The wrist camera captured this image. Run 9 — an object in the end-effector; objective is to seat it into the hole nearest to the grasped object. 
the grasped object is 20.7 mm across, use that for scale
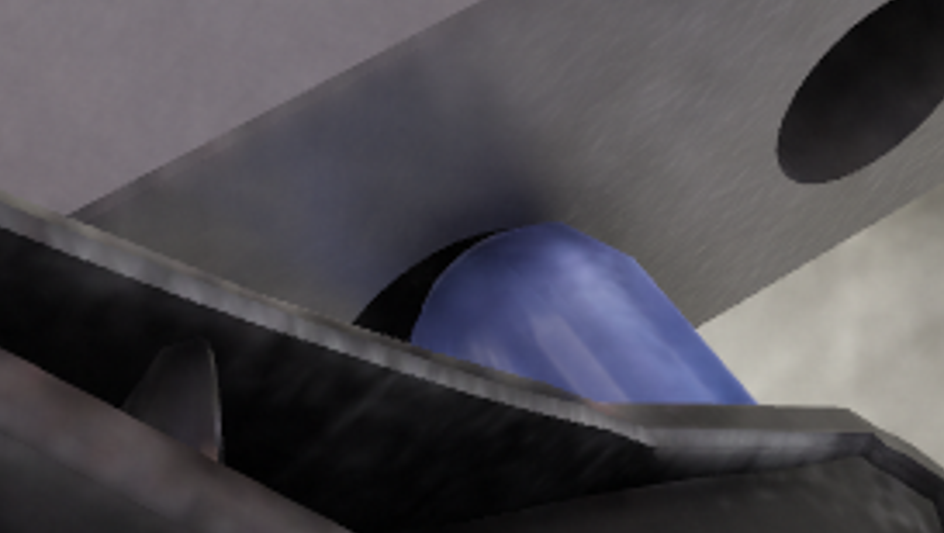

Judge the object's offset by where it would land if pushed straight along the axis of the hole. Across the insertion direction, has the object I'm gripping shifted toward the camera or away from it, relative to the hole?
It has shifted toward the camera.

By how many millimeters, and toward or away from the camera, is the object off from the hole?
5 mm toward the camera.

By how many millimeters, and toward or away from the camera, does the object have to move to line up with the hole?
5 mm away from the camera.

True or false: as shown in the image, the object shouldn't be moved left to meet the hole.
False

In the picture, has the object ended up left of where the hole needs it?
No

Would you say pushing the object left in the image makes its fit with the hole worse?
No

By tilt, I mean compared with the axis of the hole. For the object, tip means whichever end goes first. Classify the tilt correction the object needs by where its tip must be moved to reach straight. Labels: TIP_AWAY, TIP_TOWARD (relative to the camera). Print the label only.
TIP_AWAY
